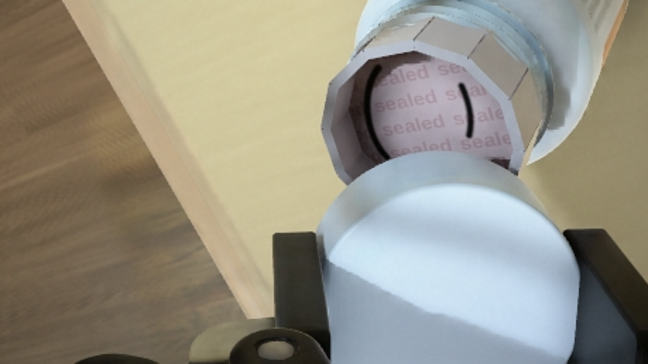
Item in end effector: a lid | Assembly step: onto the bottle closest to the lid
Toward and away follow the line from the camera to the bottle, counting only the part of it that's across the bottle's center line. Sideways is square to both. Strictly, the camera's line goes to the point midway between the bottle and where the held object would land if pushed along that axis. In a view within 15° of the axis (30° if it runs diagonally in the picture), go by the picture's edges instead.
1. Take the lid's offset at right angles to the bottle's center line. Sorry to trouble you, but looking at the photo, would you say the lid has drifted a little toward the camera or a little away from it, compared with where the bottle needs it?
away

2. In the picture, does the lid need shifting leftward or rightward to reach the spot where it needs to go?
It needs shifting leftward.

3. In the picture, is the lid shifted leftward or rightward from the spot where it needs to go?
It's shifted rightward.

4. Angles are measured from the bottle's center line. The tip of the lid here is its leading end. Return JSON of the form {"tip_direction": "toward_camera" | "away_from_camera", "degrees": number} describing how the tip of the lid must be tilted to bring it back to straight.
{"tip_direction": "toward_camera", "degrees": 21}

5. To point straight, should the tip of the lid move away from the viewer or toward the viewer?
toward

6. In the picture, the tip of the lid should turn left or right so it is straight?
right
